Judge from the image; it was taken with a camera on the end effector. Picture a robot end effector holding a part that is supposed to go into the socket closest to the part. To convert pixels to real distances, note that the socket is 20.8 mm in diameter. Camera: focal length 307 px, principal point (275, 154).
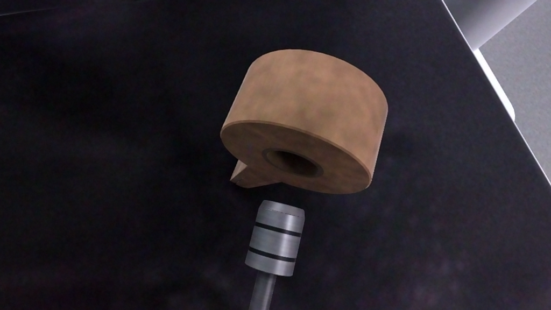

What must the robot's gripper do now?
Swing the part's tail end 5° left and 9° closer to the camera, pivoting on its leading end. Move the part 2.1 mm left and 5.1 mm closer to the camera. Then slide it straight in.
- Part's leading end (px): (283, 205)
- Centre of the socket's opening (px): (292, 163)
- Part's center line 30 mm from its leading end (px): (264, 286)
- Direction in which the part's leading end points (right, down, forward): [0.24, -0.95, 0.20]
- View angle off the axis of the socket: 70°
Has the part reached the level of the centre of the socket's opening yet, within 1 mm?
No
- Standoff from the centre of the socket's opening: 15.3 mm
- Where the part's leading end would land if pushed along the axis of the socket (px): (295, 169)
